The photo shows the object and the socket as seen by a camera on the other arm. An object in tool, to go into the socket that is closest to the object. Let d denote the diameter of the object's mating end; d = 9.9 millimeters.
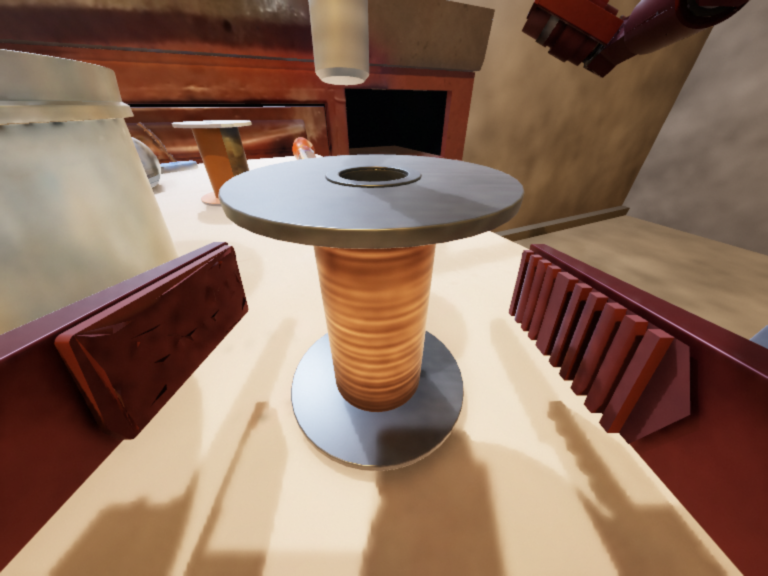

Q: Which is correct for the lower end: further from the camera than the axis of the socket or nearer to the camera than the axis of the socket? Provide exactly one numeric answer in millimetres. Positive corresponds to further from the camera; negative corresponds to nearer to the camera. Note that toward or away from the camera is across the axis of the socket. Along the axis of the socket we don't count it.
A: 8
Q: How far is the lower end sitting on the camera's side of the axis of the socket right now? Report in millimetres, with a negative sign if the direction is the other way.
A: -8
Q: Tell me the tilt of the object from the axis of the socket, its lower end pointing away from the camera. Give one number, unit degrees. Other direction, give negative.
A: -7
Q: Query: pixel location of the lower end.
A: [343, 80]
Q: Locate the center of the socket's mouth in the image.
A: [373, 173]
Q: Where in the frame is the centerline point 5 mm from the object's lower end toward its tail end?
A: [341, 46]
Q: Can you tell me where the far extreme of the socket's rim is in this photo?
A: [372, 166]
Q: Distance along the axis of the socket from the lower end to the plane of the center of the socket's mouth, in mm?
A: 15 mm
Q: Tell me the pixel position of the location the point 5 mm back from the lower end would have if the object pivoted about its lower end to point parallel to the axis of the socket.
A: [340, 45]
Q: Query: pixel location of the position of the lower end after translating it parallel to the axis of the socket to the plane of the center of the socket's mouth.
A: [348, 166]
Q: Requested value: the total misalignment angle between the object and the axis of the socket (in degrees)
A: 7°
